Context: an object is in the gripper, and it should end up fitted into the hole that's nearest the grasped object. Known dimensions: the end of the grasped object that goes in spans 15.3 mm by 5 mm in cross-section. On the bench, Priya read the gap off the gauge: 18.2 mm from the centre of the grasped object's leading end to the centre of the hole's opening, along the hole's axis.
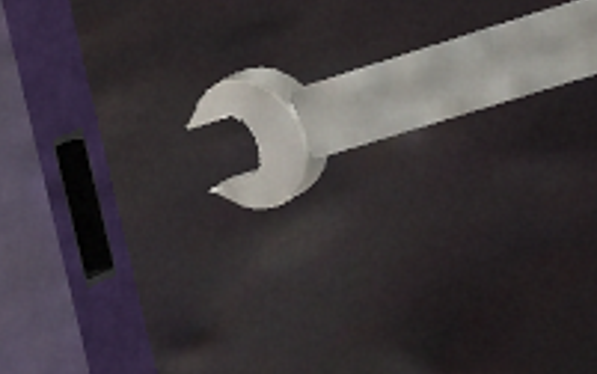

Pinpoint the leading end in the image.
(206, 154)
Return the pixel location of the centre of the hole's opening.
(84, 207)
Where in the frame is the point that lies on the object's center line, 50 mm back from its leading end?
(569, 42)
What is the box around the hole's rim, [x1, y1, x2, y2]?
[54, 135, 114, 280]
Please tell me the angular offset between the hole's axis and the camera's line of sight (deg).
53°
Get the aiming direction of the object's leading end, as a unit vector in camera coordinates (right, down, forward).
[-0.73, 0.25, 0.64]
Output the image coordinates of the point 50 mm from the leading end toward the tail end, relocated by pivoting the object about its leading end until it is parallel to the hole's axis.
(589, 98)
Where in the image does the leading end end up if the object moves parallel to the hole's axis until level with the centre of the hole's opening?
(78, 173)
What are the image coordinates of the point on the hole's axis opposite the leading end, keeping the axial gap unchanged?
(212, 189)
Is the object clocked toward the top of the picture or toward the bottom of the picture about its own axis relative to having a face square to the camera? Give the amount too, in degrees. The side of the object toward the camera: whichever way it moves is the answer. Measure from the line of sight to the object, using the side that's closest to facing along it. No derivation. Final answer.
Down, 7°
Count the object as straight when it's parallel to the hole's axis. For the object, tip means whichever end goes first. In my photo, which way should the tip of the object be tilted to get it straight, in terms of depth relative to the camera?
Toward the camera
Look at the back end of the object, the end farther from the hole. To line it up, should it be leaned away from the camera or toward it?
Away
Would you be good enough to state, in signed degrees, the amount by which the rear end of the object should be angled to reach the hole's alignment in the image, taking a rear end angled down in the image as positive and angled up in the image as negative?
+7°
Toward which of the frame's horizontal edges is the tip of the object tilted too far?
Toward the bottom edge
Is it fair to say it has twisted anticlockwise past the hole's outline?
Yes
